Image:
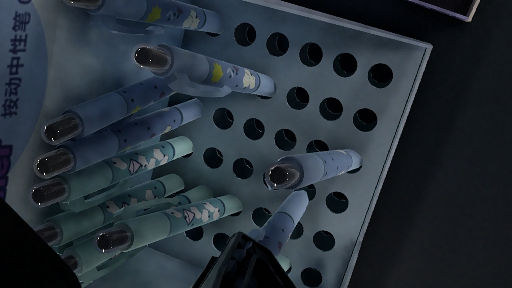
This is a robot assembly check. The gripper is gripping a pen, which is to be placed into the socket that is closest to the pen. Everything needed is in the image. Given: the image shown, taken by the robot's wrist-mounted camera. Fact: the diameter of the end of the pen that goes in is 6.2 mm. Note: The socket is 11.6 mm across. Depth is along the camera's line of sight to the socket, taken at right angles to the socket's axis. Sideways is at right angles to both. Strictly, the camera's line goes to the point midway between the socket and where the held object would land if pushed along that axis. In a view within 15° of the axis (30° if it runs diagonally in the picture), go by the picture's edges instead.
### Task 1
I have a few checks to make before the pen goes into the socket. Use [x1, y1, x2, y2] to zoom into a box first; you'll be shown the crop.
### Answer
[250, 150, 350, 250]
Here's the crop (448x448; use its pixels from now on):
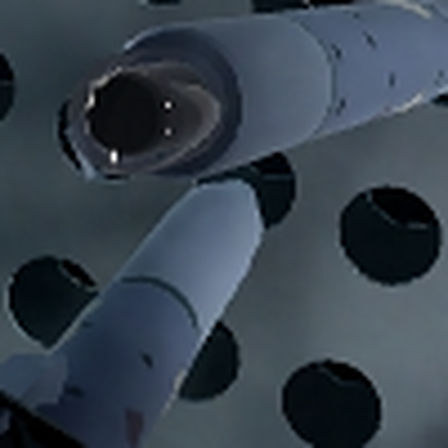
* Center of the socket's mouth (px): [245, 184]
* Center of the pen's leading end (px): [242, 191]
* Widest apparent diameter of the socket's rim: 104 px
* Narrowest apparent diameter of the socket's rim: 95 px
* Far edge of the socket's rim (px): [220, 225]
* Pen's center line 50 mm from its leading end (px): [144, 329]
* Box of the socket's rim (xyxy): [194, 135, 295, 233]
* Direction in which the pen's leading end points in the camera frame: [0.27, -0.17, 0.95]
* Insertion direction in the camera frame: [0.28, -0.23, 0.93]
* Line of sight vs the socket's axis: 21 degrees
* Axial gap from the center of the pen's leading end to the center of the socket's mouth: 3.1 mm
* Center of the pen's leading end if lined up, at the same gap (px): [239, 192]
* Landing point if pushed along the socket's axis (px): [248, 182]

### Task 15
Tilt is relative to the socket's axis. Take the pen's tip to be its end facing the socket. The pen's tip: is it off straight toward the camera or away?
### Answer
Away, by 3°.

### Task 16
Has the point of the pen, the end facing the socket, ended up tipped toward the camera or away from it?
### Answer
Away from it

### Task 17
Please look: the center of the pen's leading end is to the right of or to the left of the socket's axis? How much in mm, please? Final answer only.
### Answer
Right, 0.2 mm
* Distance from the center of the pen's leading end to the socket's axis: 0.4 mm
